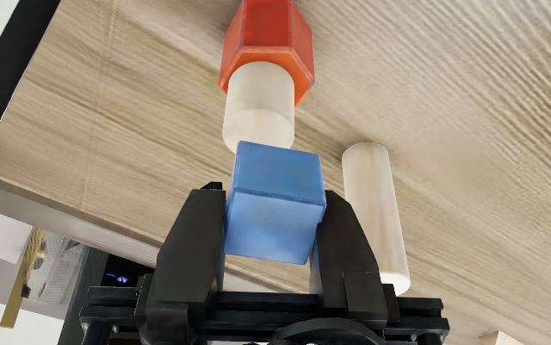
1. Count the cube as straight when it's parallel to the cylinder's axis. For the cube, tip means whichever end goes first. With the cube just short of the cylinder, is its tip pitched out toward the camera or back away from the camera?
Back away from the camera

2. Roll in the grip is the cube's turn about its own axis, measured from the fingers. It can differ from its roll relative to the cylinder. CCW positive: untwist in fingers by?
+9°

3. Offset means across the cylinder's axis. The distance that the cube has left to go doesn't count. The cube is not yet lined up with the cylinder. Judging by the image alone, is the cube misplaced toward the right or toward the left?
Toward the right

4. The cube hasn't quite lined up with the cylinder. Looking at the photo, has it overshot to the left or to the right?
It has overshot to the right.
